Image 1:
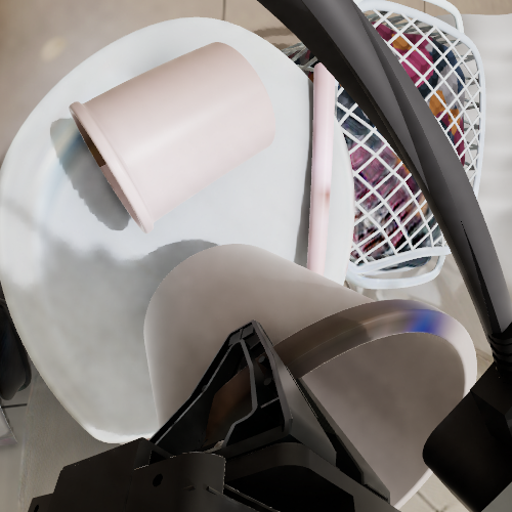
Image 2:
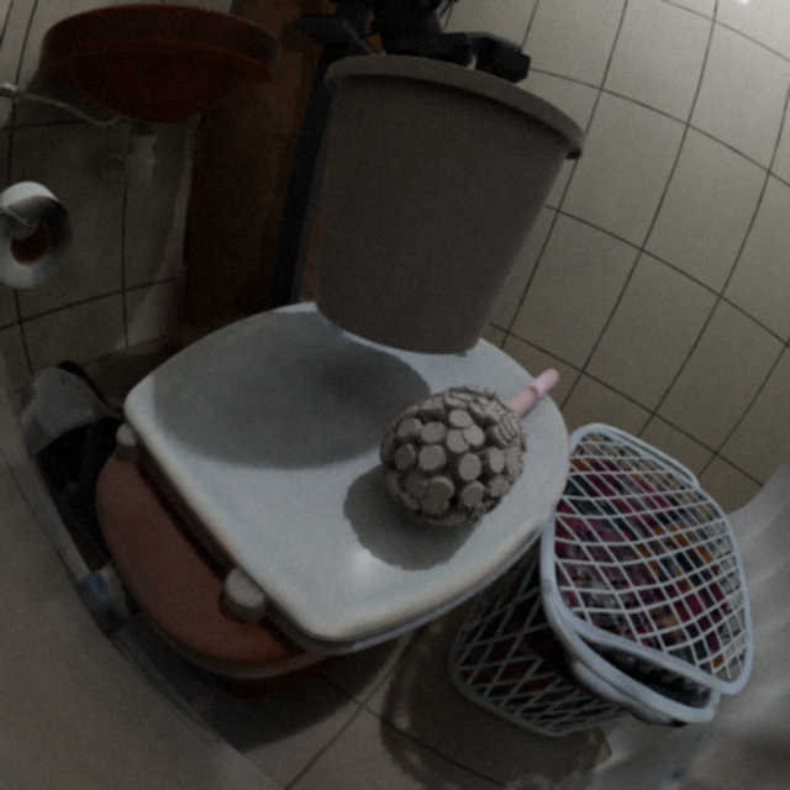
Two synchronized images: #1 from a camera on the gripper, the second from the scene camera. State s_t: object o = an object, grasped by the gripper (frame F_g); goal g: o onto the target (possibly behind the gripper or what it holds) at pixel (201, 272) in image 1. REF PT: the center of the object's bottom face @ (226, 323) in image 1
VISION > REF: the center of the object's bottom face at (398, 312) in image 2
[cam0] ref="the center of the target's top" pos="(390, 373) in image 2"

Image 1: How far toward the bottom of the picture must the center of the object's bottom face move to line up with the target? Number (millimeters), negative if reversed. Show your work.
Leading end at (226, 323), target at (201, 272)
Gap along the axis ≈ 66.6 mm
Pushed straight on, it lands at (201, 292)
Its miss has a component of 19.6 px toward the bottom of the picture
Scale that way ≈ 0.97 px/mm
Offset = 19.6 / 0.97 = 20.2 mm
Answer: -20.2
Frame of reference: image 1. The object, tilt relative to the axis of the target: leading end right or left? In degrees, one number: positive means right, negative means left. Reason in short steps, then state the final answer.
Leading end at (226, 323)
50 mm back along its center line: (251, 355)
If it were straight, that would be at (251, 354)
The difference has a component of 0.9 px left
At about 1.32 px/mm, that's 0.9 / 1.32 = 0.7 mm
Its tail end leans asin(0.7 / 50) = 1° that way, so its leading end points right
Answer: 1
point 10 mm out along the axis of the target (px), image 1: (204, 276)
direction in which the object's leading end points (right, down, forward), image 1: [-0.37, -0.35, 0.86]
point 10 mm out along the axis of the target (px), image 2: (393, 364)
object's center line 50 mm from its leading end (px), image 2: (414, 254)
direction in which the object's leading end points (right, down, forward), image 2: [-0.24, 0.81, 0.53]
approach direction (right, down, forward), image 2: [-0.26, 0.81, 0.53]
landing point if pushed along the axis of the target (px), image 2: (378, 380)
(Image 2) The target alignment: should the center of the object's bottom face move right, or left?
right
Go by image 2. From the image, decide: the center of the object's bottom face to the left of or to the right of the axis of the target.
left
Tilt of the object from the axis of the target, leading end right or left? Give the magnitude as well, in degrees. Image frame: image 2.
right, 1°
